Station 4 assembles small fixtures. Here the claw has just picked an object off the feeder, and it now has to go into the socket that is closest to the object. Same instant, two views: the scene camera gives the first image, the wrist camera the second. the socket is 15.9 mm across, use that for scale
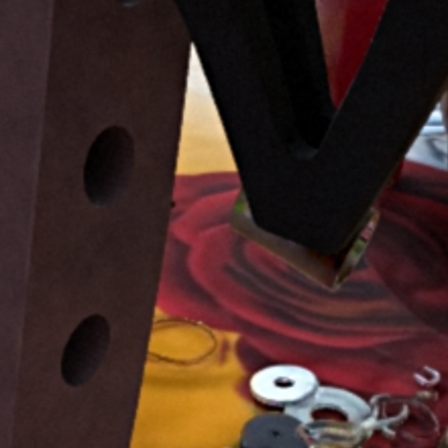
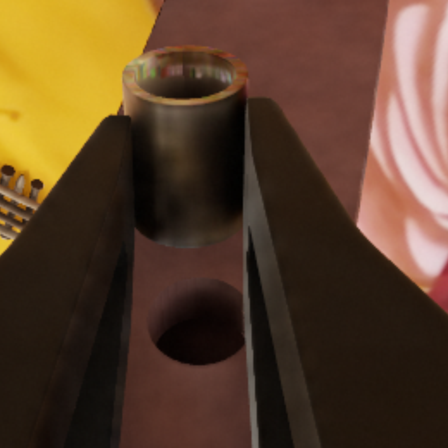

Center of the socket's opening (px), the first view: (110, 166)
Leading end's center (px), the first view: (254, 191)
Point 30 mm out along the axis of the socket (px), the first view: (251, 206)
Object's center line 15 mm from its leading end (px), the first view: (330, 236)
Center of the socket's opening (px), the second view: (199, 320)
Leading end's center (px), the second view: (189, 212)
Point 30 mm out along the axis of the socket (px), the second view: (193, 197)
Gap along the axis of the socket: 30 mm
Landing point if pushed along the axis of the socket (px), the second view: (196, 334)
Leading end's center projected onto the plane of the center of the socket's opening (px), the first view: (111, 153)

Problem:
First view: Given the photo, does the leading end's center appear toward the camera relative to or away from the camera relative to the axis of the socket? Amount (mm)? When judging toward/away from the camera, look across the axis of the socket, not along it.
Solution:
Toward, 1 mm

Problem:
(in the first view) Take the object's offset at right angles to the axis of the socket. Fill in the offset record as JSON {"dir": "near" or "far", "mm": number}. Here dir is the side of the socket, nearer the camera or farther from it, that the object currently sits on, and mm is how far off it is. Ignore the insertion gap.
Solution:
{"dir": "near", "mm": 1}

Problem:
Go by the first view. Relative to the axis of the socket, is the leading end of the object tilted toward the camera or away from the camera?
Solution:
Toward

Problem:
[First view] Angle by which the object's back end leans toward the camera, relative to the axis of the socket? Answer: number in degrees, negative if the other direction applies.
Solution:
-7

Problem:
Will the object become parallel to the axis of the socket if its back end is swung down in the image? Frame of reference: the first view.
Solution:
No

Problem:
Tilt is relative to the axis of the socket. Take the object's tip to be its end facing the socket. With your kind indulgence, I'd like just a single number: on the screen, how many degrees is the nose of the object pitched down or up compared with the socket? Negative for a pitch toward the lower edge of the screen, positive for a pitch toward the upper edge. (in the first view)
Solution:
+14°

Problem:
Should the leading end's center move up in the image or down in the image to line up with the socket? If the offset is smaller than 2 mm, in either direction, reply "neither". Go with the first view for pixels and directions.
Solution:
Down

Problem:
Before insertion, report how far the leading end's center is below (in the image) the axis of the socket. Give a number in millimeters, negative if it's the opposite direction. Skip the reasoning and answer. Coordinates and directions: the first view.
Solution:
-3

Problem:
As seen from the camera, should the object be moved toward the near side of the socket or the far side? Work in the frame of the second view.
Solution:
far

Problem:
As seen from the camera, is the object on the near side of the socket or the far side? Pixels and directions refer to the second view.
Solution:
near

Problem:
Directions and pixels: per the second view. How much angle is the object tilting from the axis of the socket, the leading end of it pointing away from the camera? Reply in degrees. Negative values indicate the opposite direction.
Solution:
-15
